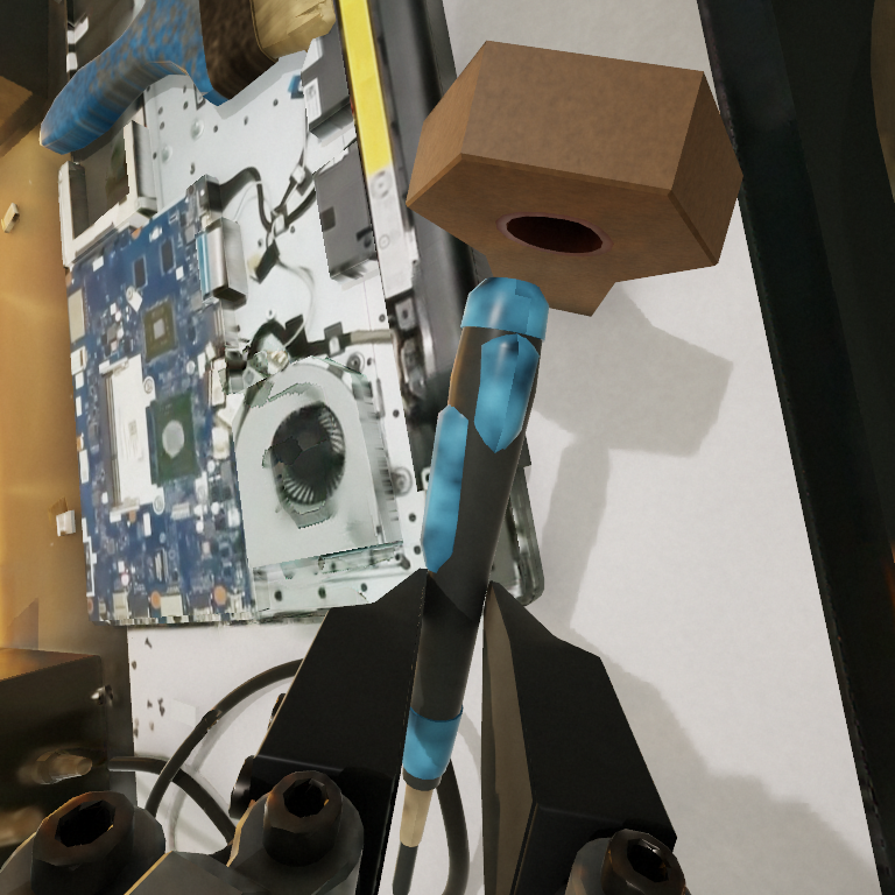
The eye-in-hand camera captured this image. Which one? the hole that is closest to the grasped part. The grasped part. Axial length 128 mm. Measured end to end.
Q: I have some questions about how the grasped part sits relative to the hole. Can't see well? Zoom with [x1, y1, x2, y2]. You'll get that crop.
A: [290, 60, 830, 600]
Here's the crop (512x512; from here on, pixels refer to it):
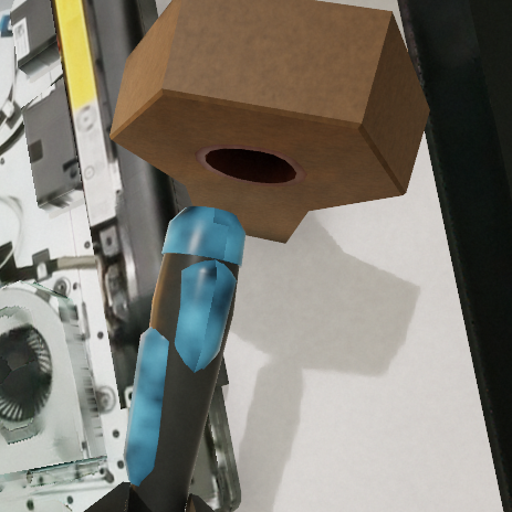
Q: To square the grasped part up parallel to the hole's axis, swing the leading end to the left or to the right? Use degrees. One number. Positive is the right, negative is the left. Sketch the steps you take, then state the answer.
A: Leading end at [210, 213]
50 mm back along its center line: [164, 464]
If it were straight, that would be at [149, 462]
The difference has a component of 14.9 px to the right
At about 4.99 px/mm, that's 14.9 / 4.99 = 3.0 mm
Its tail end leans asin(3.0 / 50) = 3° that way, so its leading end points to the left
Answer: 3
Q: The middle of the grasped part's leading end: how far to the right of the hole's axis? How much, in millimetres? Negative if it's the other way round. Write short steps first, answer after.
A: Leading end at [210, 213], hole at [250, 166]
Gap along the axis ≈ 9.8 mm
Pushed straight in, it lands at [223, 160]
Its miss has a component of 28.1 px to the left
Scale that way ≈ 5.37 px/mm
Offset = 28.1 / 5.37 = 5.2 mm
Answer: -5.2
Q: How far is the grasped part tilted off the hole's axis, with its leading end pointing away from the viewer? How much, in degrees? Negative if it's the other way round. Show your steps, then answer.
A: If it were straight, the grasped part would be seen about 78° from end-on
It's seen about 79° from end-on
Its tail end leans 79 - 78 = 1° away from the viewer, so its leading end points toward the viewer
Answer: -1
